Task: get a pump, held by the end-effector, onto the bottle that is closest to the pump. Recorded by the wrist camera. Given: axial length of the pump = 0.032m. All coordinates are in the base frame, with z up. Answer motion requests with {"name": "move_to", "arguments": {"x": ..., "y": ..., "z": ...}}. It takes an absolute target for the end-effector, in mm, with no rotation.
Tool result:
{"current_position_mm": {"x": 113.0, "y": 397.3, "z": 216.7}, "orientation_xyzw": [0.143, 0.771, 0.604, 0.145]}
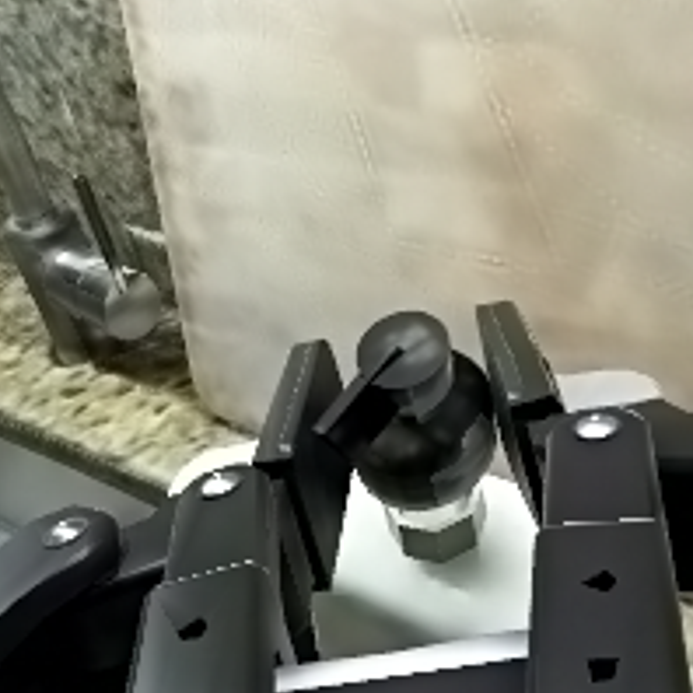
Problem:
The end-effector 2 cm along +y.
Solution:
{"name": "move_to", "arguments": {"x": 113.0, "y": 417.3, "z": 216.7}}

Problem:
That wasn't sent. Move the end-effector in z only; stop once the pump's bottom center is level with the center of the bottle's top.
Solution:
{"name": "move_to", "arguments": {"x": 113.0, "y": 397.3, "z": 196.2}}
